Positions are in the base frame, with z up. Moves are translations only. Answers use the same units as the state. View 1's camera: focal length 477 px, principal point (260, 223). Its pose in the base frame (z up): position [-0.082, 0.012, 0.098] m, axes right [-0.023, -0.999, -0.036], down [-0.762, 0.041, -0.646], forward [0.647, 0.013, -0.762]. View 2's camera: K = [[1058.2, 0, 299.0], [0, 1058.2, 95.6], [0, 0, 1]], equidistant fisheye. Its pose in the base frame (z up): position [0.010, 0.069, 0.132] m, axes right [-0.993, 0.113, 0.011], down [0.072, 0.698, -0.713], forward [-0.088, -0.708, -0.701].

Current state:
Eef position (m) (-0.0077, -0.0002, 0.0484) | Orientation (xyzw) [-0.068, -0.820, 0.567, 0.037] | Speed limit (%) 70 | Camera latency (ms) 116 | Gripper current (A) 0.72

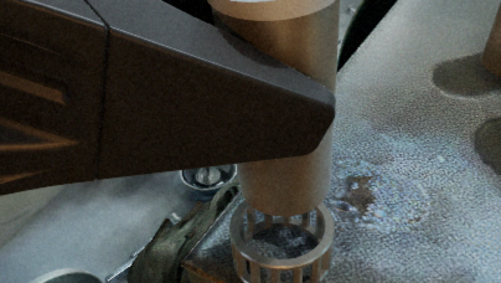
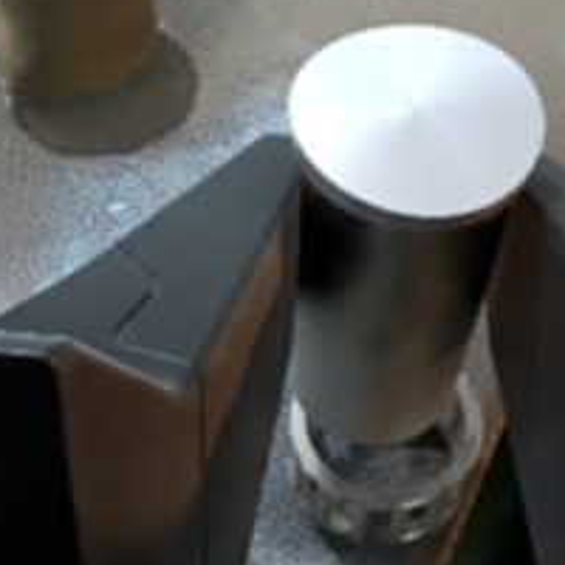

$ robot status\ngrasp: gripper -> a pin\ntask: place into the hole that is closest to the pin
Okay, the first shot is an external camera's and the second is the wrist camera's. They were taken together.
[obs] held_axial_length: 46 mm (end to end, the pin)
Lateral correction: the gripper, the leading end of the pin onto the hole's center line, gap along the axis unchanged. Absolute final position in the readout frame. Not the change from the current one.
(-0.0101, 0.0007, 0.0484)
